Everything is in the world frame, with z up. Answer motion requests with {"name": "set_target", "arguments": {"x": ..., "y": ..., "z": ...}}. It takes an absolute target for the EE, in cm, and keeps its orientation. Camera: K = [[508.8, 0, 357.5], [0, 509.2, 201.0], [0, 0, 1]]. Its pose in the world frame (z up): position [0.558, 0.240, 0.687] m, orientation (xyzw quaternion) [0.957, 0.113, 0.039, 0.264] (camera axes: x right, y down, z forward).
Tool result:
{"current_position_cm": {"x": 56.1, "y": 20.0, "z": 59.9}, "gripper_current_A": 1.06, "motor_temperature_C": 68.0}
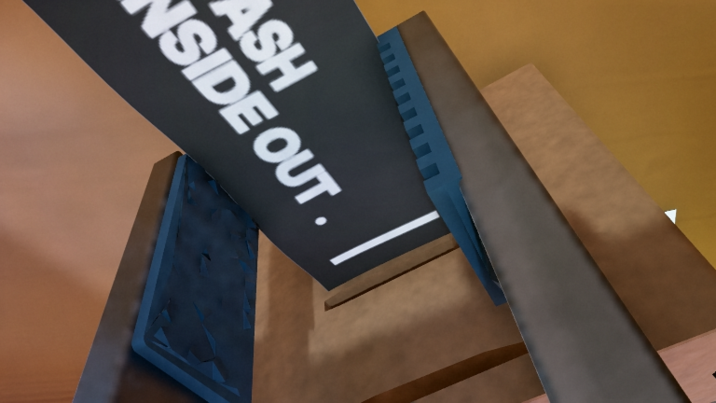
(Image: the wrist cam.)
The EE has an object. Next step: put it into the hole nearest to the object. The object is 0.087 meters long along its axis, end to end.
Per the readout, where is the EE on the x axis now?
56.1 cm

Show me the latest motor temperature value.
68.0 C
